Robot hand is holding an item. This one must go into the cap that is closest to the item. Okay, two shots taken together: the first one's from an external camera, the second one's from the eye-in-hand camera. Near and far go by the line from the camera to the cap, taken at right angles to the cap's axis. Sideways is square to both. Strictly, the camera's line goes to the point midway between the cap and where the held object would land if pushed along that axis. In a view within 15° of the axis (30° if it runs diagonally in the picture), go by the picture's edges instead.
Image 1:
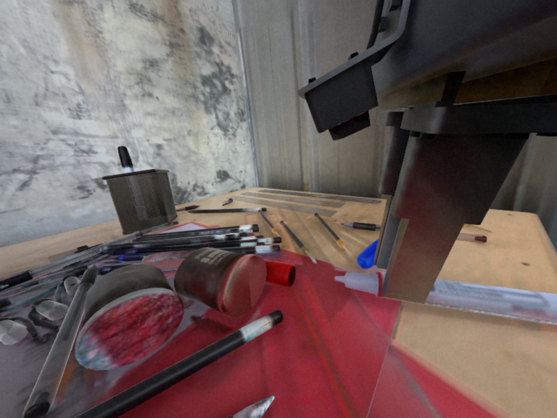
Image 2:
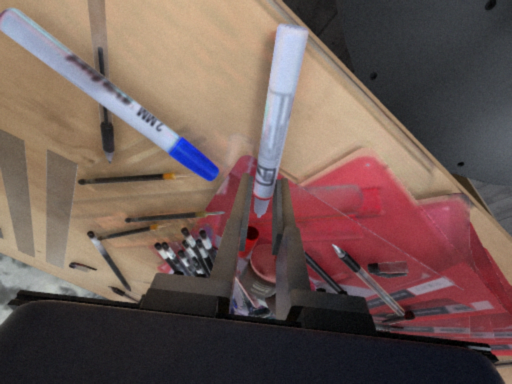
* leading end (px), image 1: (334, 278)
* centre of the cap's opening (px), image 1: (292, 275)
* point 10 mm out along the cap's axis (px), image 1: (305, 278)
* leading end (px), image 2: (258, 217)
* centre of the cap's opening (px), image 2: (250, 232)
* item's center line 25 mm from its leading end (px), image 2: (263, 193)
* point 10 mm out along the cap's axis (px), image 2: (253, 226)
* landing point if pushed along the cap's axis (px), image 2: (249, 237)
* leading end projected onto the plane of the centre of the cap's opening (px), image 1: (291, 269)

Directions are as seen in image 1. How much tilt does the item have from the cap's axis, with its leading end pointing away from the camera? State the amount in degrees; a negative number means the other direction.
-9

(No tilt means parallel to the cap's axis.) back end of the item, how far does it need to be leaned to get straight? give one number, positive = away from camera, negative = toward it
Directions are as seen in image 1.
-9°

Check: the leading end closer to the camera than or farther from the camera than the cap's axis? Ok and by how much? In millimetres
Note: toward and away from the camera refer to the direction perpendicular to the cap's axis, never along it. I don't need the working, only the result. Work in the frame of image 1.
3 mm closer

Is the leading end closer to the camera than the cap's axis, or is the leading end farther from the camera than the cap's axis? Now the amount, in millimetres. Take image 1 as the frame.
3 mm closer

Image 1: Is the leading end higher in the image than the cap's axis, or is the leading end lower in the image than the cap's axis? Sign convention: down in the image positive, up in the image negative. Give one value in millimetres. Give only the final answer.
-4

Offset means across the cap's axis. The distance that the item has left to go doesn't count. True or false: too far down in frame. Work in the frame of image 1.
False

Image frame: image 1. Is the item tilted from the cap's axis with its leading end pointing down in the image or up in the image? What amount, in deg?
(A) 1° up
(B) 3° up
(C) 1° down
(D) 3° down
D

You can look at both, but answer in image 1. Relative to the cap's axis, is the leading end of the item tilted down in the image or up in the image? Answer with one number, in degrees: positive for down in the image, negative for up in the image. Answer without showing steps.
+3
